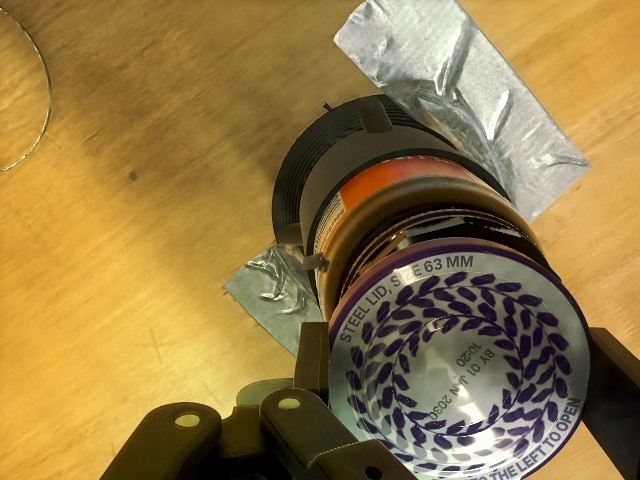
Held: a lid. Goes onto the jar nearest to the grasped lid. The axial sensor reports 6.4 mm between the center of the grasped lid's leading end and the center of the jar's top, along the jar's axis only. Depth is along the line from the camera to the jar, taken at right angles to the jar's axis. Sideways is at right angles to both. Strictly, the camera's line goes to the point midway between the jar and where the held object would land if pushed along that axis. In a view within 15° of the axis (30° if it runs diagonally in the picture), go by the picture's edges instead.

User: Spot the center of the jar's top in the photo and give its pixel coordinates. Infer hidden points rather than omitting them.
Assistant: (457, 332)

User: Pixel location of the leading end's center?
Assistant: (450, 361)

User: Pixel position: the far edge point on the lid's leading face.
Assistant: (504, 462)

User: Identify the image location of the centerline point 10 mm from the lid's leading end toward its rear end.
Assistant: (459, 379)

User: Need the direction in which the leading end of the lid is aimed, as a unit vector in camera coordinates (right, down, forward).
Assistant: [-0.01, -0.23, 0.97]

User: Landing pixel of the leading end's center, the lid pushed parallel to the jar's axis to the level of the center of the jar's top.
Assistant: (444, 350)

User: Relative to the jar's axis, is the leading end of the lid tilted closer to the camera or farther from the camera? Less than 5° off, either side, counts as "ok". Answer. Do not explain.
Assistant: ok

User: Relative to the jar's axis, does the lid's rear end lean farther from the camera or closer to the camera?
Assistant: closer

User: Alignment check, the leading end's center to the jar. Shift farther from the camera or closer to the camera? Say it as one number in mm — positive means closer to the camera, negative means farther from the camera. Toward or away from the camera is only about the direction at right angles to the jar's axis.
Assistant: 3
